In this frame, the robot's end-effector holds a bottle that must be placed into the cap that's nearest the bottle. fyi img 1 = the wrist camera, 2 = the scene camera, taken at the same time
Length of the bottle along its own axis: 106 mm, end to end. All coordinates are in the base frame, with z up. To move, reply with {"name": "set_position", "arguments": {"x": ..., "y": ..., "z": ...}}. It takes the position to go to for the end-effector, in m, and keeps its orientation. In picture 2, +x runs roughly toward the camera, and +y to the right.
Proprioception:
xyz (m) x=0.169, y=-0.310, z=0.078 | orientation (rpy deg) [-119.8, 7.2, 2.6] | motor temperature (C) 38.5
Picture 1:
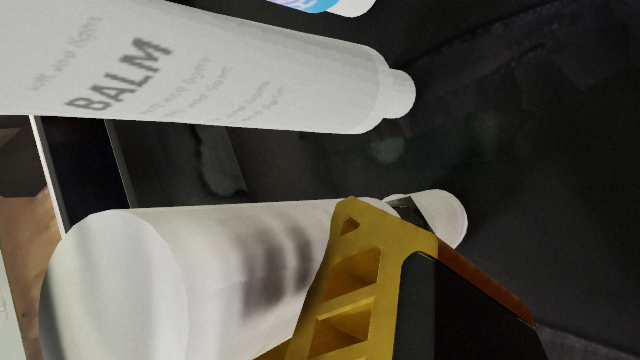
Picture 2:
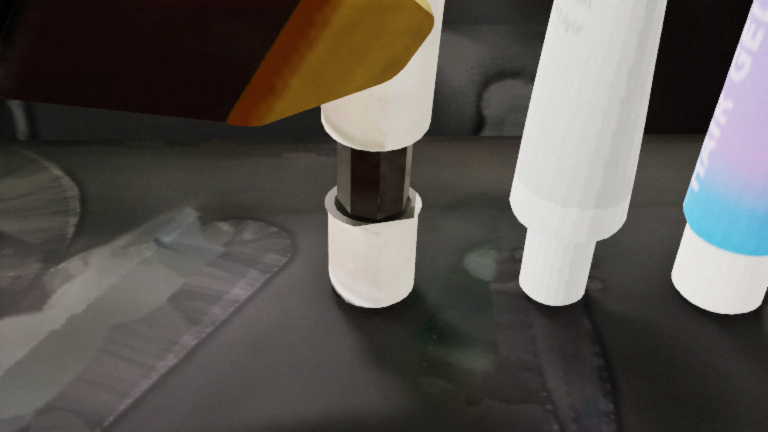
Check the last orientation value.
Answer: [-119.8, 7.2, 2.6]
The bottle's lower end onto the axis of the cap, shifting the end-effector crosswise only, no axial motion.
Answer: {"name": "set_position", "arguments": {"x": 0.169, "y": -0.310, "z": 0.078}}
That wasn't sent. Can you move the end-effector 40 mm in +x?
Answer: {"name": "set_position", "arguments": {"x": 0.209, "y": -0.310, "z": 0.078}}
